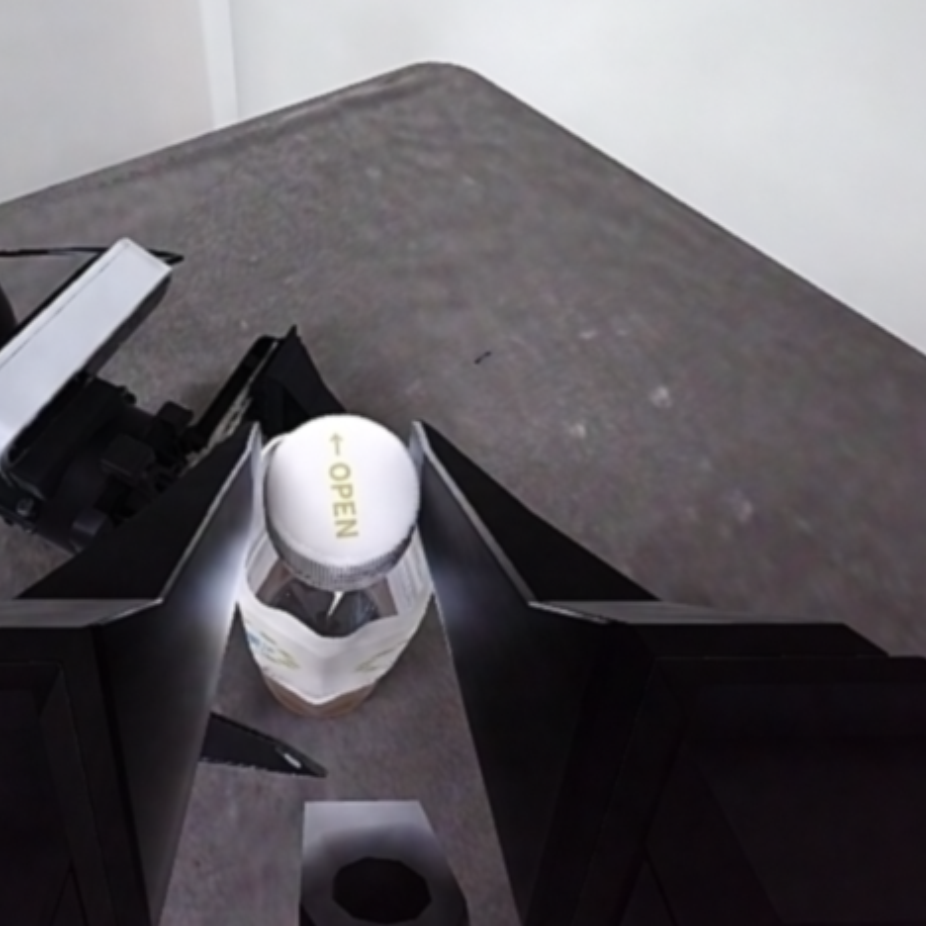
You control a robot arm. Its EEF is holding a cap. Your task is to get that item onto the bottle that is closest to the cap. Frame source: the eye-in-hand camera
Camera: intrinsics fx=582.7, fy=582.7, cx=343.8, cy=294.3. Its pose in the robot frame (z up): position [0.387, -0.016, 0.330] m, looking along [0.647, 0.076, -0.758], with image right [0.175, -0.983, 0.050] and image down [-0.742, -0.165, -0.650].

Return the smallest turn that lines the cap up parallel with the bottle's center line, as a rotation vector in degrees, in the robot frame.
[1, -1, 0]

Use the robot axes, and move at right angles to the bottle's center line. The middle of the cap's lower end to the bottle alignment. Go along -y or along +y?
+y

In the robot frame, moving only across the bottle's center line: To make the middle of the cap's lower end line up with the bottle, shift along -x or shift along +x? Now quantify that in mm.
+x, 12 mm

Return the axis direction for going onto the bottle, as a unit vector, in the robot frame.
[0.00, 0.00, -1.00]

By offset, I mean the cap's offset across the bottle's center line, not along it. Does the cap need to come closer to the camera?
No.

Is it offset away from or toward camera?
Toward

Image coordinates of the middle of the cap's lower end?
[340, 513]

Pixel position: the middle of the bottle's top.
[345, 461]

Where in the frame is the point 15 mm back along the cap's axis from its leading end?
[343, 482]

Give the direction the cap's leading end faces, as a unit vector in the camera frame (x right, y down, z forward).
[-0.04, 0.66, 0.75]

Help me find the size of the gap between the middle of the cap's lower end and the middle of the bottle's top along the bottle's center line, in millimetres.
3 mm

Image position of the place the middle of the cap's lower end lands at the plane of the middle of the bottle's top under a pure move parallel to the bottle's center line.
[339, 517]

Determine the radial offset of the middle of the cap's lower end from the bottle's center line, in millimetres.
12 mm
